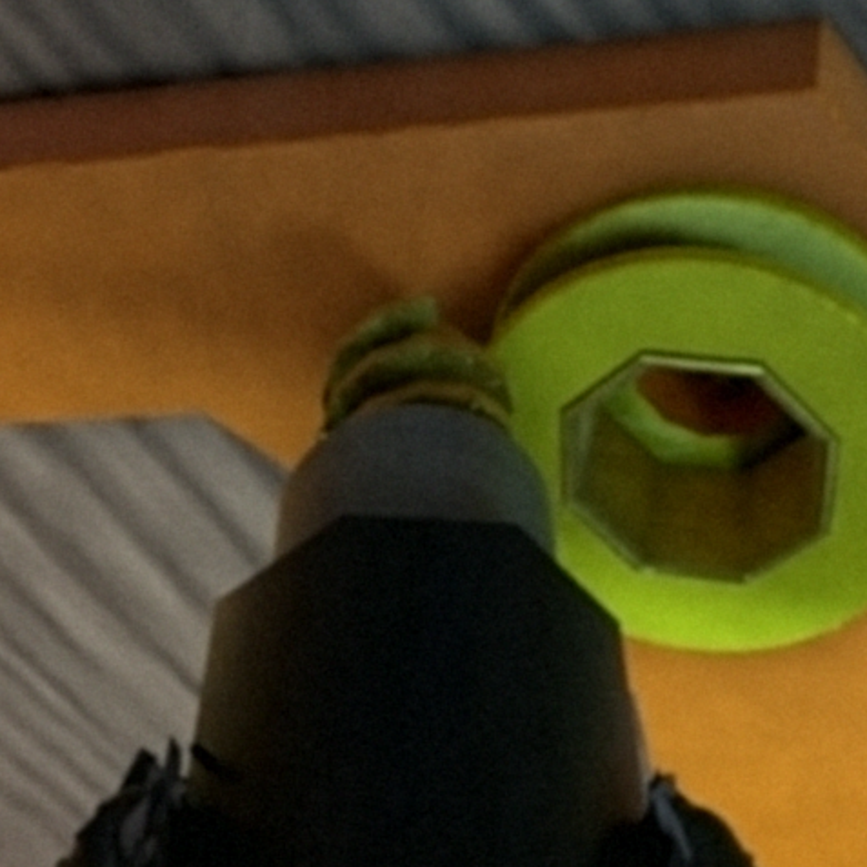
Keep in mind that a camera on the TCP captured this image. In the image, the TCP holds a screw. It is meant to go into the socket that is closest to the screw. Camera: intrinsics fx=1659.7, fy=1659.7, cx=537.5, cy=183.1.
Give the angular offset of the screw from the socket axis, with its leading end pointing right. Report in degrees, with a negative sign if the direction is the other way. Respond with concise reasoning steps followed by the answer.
Leading end at [418, 365]
30 mm back along its center line: [413, 702]
If it were straight, that would be at [274, 694]
The difference has a component of 135.7 px right
At about 19.61 px/mm, that's 135.7 / 19.61 = 6.9 mm
Its rear end leans asin(6.9 / 30) = 13° that way, so its leading end points left
So: -13
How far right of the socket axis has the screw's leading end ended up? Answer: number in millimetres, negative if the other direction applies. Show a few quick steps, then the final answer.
Leading end at [418, 365], socket at [695, 474]
Gap along the axis ≈ 5.1 mm
Pushed straight in, it lands at [436, 324]
Its miss has a component of 290.0 px left
Scale that way ≈ 14.33 px/mm
Offset = 290.0 / 14.33 = 20.2 mm
So: -20.2
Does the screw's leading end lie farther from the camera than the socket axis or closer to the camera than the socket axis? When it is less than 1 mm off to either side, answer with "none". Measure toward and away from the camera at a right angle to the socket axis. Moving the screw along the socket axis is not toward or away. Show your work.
Leading end at [418, 365], socket at [695, 474]
Gap along the axis ≈ 5.1 mm
Pushed straight in, it lands at [436, 324]
Its miss has a component of 69.3 px closer to the camera
Scale that way ≈ 11.58 px/mm
Offset = 69.3 / 11.58 = 6.0 mm
So: Closer
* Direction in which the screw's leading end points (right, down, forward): [-0.05, -0.47, 0.88]
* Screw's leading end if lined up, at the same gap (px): [687, 520]
